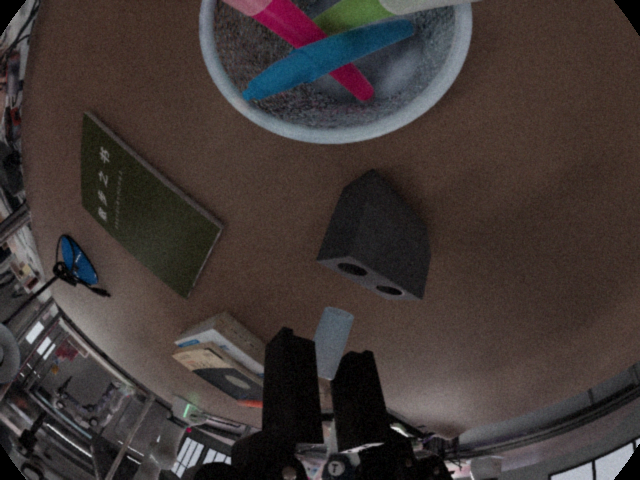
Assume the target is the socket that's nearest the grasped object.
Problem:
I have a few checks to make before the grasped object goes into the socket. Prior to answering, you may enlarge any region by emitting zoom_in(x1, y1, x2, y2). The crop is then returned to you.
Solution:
zoom_in(240, 160, 460, 380)
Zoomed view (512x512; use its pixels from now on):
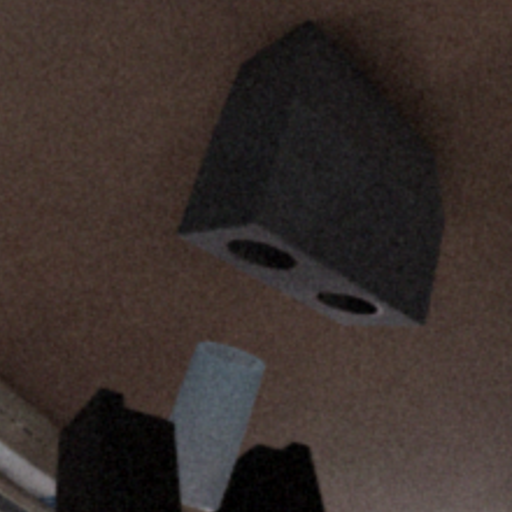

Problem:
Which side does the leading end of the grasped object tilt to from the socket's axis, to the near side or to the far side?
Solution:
far side

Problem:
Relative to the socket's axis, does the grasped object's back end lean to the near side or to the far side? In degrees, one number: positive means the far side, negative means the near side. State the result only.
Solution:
-6

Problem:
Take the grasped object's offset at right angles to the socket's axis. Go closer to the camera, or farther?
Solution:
Farther.

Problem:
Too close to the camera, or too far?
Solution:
Too close.
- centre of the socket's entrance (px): (261, 255)
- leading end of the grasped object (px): (230, 356)
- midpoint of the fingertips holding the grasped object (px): (190, 452)
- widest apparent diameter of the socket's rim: 73 px
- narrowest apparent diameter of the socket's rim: 22 px
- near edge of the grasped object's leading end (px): (233, 347)
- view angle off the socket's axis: 72°
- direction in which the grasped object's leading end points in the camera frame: [0.33, -0.82, 0.46]
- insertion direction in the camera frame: [0.32, -0.87, 0.37]
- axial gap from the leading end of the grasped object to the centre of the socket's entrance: 0.0264 m
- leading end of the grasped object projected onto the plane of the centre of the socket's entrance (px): (265, 244)
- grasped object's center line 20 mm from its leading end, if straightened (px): (200, 445)
